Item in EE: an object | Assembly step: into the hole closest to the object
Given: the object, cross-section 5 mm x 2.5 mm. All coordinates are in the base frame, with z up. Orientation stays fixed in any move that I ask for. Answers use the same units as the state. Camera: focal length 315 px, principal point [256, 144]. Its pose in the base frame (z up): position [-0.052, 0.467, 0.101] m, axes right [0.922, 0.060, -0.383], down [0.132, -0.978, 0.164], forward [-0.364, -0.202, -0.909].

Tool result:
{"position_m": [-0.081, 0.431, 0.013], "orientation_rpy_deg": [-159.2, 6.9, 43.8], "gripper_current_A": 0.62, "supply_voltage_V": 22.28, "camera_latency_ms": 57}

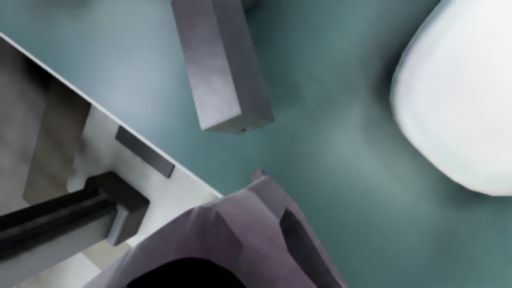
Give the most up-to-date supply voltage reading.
22.28 V
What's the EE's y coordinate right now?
0.431
